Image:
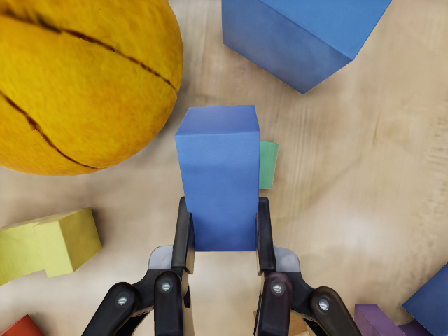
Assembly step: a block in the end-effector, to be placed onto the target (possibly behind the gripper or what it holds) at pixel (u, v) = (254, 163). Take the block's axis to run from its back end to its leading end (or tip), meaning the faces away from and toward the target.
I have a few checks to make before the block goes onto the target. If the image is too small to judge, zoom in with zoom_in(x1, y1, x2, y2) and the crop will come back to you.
zoom_in(160, 80, 330, 250)
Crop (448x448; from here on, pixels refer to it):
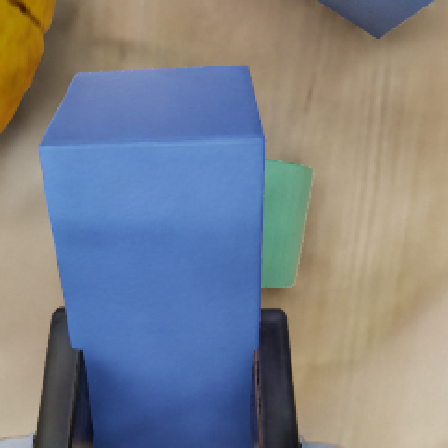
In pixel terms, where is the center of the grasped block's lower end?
(171, 220)
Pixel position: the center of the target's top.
(248, 221)
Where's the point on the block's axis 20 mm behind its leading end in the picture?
(167, 268)
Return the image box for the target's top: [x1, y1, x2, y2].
[219, 157, 278, 285]
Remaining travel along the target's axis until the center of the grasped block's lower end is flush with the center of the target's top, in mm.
Can't tell exactly when looking along the axis: roughly 14 to 32 mm. A side view would help.
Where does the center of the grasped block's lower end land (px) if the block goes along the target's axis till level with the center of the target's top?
(171, 214)
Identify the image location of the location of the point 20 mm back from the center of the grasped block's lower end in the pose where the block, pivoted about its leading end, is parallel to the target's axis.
(170, 226)
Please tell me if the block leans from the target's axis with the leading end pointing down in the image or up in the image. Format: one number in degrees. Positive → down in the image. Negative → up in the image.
-27.1
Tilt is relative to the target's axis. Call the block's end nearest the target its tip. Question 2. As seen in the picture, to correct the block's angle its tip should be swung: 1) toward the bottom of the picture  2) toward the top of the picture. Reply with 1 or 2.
1
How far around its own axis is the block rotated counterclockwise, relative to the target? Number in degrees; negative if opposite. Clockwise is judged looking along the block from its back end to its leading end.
10.0
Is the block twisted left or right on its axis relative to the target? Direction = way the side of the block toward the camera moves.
left
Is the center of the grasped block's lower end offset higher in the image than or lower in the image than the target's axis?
higher
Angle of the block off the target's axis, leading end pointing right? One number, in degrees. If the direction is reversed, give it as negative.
1.5
